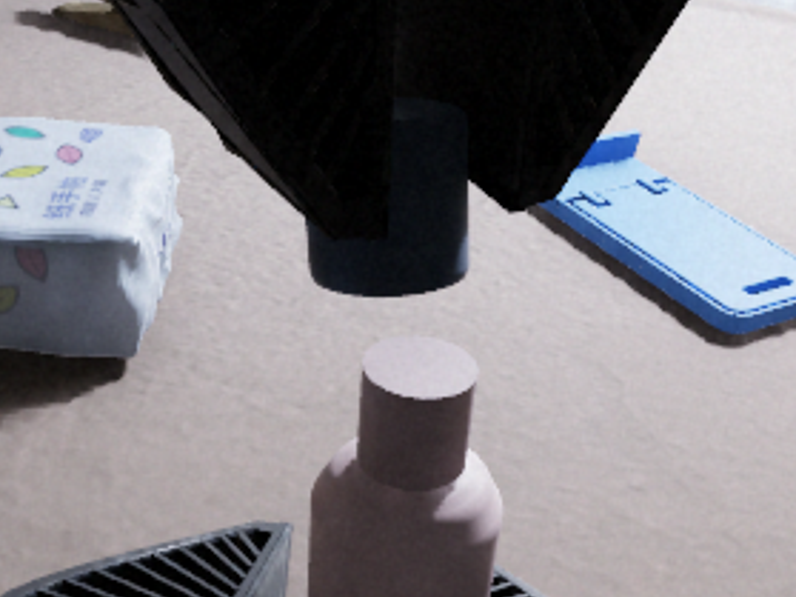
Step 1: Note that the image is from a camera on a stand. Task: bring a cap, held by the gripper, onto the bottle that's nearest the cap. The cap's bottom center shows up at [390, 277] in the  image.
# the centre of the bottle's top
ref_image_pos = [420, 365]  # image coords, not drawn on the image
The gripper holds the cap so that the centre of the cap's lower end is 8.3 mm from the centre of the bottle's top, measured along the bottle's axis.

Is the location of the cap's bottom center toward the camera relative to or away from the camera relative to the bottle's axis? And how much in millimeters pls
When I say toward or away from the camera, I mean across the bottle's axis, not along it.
Away, 1.6 mm

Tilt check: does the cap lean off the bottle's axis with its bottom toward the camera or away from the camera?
Toward

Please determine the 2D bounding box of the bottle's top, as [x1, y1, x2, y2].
[362, 335, 478, 397]

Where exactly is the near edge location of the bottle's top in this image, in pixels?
[418, 398]

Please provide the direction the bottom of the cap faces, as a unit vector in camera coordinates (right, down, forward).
[0.03, 0.86, 0.50]

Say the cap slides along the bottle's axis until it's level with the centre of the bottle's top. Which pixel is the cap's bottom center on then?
[384, 353]

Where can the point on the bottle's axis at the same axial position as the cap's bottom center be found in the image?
[427, 289]

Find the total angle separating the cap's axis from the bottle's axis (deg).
14°
